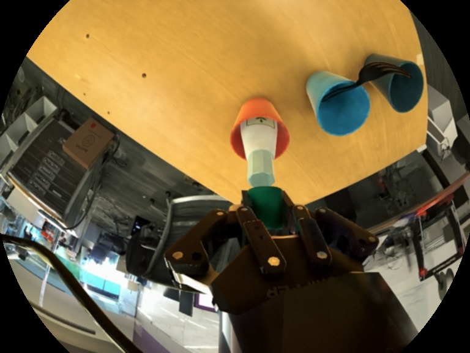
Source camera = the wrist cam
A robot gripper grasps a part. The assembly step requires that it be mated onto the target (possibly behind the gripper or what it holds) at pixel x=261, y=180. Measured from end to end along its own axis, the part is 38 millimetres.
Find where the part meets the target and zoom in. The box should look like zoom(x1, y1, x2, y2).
zoom(220, 160, 320, 260)
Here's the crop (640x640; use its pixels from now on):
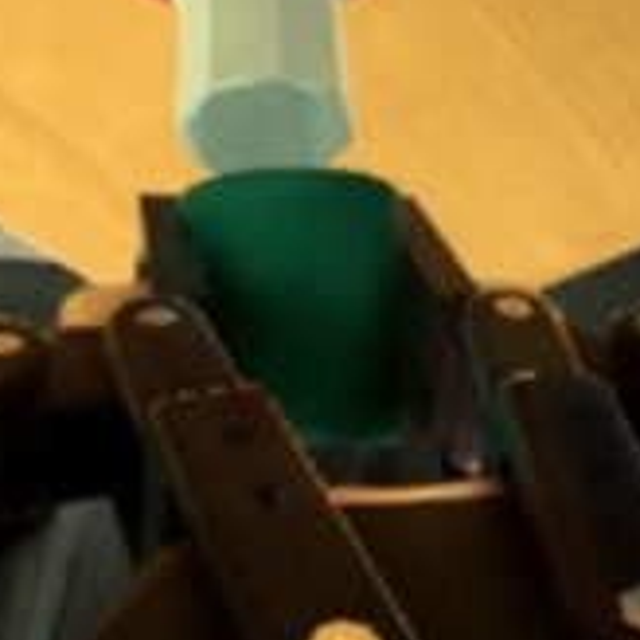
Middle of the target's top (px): (265, 133)
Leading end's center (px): (289, 193)
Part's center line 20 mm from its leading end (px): (290, 323)
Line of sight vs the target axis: 51.0°
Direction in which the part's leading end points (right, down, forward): [0.03, -0.95, 0.31]
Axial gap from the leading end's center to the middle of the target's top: 12.1 mm
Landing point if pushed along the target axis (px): (286, 131)
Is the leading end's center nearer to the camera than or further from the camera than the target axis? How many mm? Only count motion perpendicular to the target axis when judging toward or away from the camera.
0.3 mm nearer
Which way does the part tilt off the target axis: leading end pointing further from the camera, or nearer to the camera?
Nearer
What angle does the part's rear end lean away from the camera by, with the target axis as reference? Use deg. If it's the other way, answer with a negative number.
22.3
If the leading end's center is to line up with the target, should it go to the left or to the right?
Left
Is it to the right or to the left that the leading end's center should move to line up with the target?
Left
